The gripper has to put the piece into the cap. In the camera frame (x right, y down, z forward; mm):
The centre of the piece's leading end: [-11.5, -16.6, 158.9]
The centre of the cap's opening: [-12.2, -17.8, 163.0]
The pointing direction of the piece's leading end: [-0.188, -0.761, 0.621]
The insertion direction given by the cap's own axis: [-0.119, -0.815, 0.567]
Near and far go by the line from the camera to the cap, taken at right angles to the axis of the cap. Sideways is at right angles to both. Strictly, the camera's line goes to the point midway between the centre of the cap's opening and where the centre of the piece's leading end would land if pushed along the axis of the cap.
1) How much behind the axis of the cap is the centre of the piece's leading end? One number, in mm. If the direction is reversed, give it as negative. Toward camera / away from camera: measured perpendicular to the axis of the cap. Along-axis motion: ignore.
-2.7
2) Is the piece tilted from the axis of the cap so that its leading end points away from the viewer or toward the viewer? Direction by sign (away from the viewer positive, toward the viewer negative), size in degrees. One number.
4
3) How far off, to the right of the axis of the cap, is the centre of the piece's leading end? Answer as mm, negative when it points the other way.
0.3
